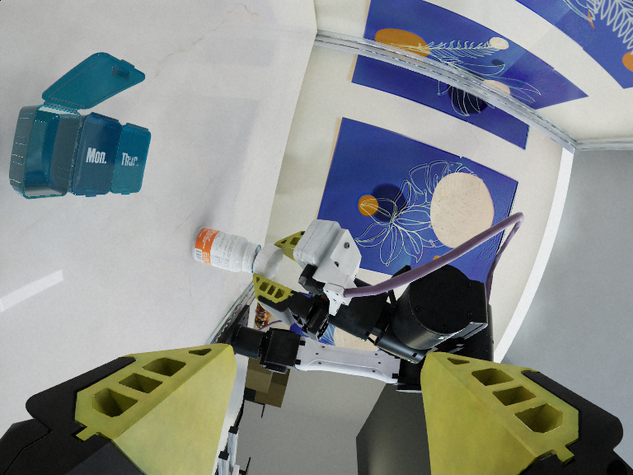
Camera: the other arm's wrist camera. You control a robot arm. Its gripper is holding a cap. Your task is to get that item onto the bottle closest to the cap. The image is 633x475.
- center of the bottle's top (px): (256, 259)
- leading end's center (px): (263, 259)
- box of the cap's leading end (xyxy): [252, 243, 273, 275]
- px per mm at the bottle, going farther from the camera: 0.2
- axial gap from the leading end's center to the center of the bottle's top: 8.1 mm
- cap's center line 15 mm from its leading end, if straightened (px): (275, 262)
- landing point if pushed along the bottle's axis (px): (256, 257)

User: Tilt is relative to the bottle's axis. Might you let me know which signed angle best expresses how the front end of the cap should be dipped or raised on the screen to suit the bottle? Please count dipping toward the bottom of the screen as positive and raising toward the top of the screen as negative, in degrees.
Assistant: +11°

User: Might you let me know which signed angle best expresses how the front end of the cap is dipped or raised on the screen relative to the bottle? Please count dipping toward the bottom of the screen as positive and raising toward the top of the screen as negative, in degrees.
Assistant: -11°

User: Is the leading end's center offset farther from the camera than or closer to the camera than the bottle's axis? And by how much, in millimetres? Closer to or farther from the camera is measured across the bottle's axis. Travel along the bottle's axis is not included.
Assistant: Unclear from this view: probably between 20.0 mm closer and 5.0 mm farther. I'd look again from closer, or from another side.

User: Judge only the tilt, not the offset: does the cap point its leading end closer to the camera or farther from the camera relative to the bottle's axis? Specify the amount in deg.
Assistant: farther, 15°

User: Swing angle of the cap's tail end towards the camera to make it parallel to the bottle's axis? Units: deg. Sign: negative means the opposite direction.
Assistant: -15
